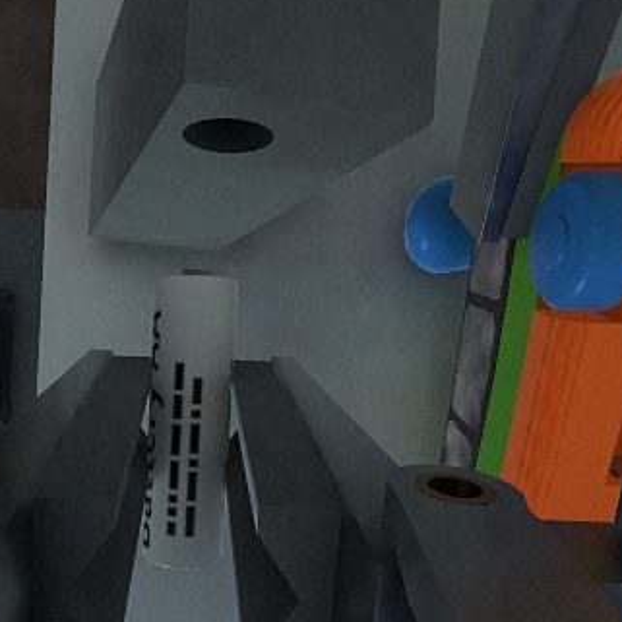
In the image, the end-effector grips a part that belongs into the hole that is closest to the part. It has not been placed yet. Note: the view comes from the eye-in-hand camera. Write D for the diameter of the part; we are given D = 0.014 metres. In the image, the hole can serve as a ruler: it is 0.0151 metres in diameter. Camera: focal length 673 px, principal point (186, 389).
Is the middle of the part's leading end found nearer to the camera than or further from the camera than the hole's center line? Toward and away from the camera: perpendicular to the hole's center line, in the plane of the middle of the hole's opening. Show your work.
Leading end at (197, 270), hole at (227, 136)
Gap along the axis ≈ 21.7 mm
Pushed straight in, it lands at (204, 142)
Its miss has a component of 6.7 px further from the camera
Scale that way ≈ 2.24 px/mm
Offset = 6.7 / 2.24 = 3.0 mm
So: Further

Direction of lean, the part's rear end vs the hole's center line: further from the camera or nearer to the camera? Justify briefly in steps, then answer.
If it were straight, the part would be seen about 80° from end-on
It's seen about 86° from end-on
Its rear end leans 86 - 80 = 6° further from the camera, so its leading end points nearer to the camera
So: Further

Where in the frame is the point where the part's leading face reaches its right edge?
(237, 272)

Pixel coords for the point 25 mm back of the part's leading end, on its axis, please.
(189, 416)

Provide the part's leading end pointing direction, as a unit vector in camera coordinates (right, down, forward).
[0.05, -0.99, -0.10]

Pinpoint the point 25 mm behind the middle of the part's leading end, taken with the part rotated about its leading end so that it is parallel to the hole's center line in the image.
(189, 417)
